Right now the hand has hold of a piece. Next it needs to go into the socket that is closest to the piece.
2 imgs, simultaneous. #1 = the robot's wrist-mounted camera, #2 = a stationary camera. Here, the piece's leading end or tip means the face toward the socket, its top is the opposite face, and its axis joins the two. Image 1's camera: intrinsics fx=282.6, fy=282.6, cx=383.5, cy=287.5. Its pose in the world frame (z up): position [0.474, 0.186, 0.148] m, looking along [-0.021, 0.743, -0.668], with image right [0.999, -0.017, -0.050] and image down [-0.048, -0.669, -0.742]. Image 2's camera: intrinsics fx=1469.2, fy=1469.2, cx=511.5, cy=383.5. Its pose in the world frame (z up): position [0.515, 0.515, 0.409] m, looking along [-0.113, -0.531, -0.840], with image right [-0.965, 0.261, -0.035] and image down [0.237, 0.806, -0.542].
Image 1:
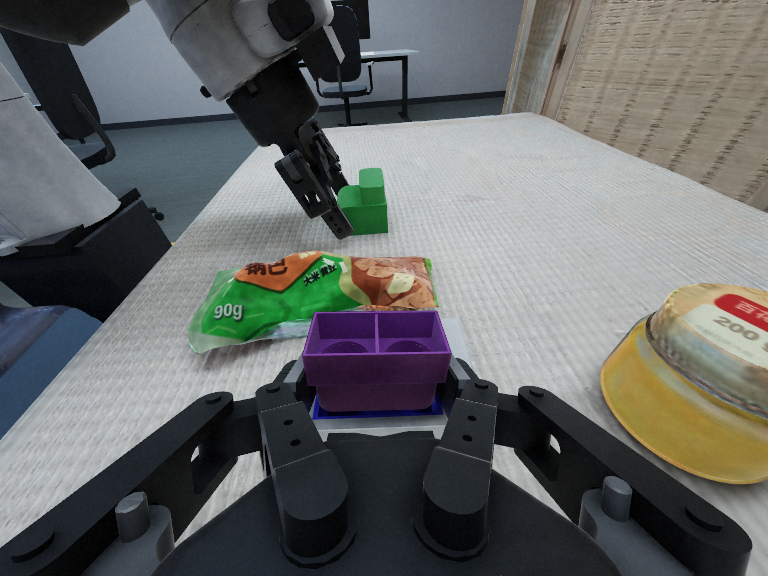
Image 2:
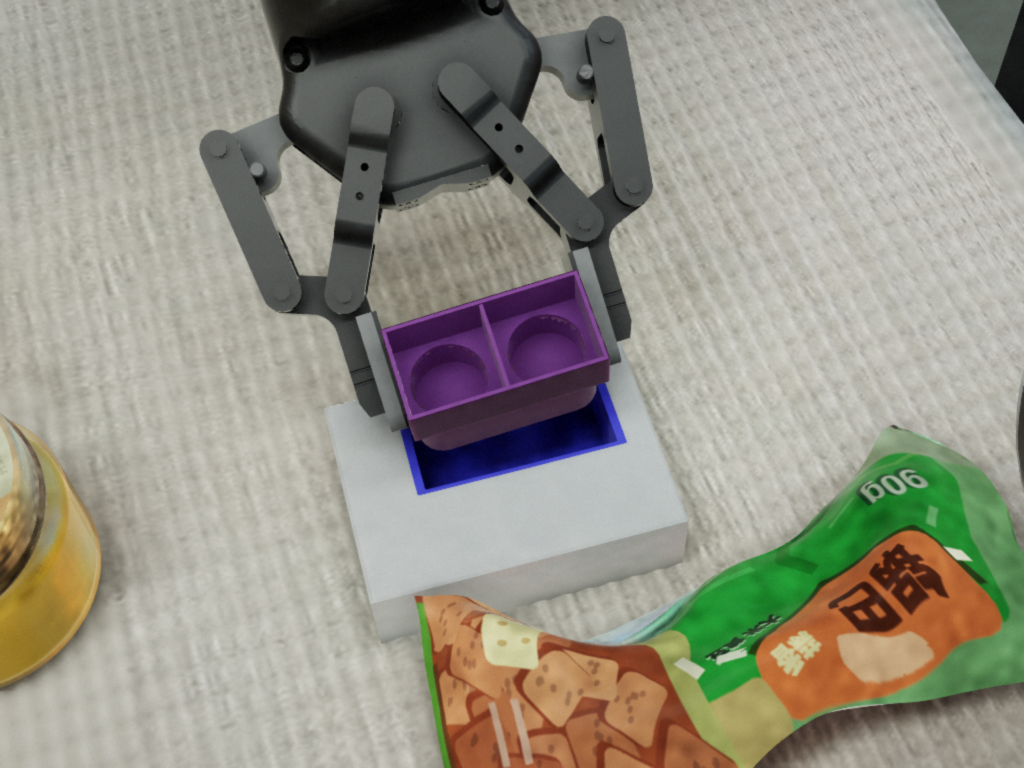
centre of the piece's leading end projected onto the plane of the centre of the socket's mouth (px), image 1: (377, 396)

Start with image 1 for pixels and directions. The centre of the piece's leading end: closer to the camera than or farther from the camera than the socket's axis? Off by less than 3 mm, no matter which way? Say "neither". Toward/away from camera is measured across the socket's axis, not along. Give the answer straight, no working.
closer
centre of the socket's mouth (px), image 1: (377, 386)
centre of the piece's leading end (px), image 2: (502, 390)
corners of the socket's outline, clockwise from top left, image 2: (402, 406), (588, 360), (617, 441), (425, 490)
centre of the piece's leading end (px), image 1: (376, 387)
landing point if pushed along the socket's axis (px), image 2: (503, 407)
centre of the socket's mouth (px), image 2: (509, 423)
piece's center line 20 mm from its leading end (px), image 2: (498, 367)
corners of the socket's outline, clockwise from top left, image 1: (325, 363), (429, 359), (437, 412), (317, 416)
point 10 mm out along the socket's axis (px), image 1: (376, 376)
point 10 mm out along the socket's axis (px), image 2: (507, 407)

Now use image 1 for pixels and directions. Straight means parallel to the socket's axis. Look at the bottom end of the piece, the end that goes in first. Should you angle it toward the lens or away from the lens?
away

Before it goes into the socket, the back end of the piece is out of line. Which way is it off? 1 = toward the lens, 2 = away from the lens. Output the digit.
2
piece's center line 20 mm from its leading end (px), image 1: (376, 360)

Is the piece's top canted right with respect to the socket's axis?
yes

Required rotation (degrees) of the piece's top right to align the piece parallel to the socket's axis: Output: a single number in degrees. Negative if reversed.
-5

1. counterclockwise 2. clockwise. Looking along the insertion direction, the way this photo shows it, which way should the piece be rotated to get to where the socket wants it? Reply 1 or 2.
2
